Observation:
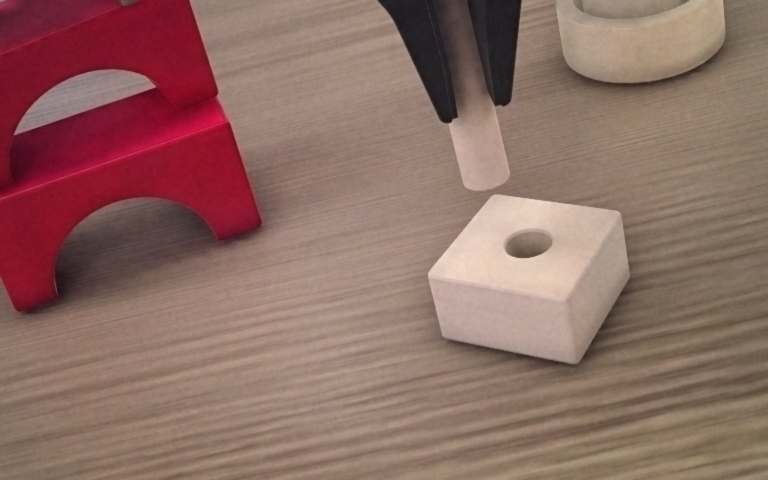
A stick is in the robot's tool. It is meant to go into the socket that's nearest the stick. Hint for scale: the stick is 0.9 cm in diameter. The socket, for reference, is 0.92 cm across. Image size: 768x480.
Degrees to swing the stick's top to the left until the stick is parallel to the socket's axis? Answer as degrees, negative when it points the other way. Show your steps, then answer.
Bottom at (486, 180)
30 mm back along its center line: (451, 34)
If it were straight, that would be at (458, 40)
The difference has a component of 5.5 px to the left
At about 5.62 px/mm, that's 5.5 / 5.62 = 1.0 mm
Its top leans asin(1.0 / 30) = 2° that way, so its bottom points to the right
Final answer: -2
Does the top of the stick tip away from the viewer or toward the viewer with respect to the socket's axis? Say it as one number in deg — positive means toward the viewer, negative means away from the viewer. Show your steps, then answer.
If it were straight, the stick would be seen about 58° from end-on
It's seen about 64° from end-on
Its top leans 64 - 58 = 6° away from the viewer, so its bottom points toward the viewer
Final answer: -6
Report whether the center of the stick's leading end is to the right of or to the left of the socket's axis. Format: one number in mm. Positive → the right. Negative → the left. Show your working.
Bottom at (486, 180), socket at (528, 241)
Gap along the axis ≈ 16.6 mm
Pushed straight in, it lands at (501, 250)
Its miss has a component of 27.9 px to the left
Scale that way ≈ 5.12 px/mm
Offset = 27.9 / 5.12 = 5.4 mm
Final answer: -5.4
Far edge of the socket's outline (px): (525, 228)
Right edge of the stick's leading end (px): (510, 174)
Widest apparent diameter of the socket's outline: 48 px
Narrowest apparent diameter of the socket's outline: 28 px
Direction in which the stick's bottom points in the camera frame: [0.24, 0.85, 0.46]
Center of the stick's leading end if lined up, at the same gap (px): (514, 171)
